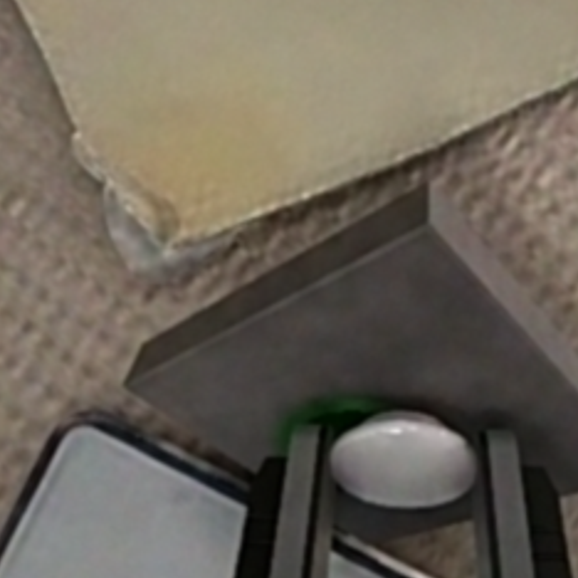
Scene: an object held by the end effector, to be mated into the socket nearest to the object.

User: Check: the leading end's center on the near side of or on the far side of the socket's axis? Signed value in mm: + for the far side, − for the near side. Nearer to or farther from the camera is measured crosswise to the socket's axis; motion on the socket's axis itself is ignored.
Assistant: -11.5
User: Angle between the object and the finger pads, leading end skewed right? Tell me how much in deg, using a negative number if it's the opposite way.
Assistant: 0
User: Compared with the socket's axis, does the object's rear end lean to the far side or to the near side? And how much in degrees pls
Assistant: 0°
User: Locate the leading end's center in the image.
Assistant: (403, 438)
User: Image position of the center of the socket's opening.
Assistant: (362, 451)
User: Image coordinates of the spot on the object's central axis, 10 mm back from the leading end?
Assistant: (402, 485)
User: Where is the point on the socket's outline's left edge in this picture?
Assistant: (294, 444)
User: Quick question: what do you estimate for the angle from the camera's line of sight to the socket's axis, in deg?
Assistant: 60
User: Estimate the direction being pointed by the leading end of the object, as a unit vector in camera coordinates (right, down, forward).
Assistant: [0.06, -0.63, 0.78]
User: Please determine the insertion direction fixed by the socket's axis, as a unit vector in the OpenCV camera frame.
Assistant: [0.09, -0.62, 0.78]
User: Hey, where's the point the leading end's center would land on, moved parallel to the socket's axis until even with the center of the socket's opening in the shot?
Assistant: (404, 425)
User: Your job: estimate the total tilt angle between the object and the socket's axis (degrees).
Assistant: 2
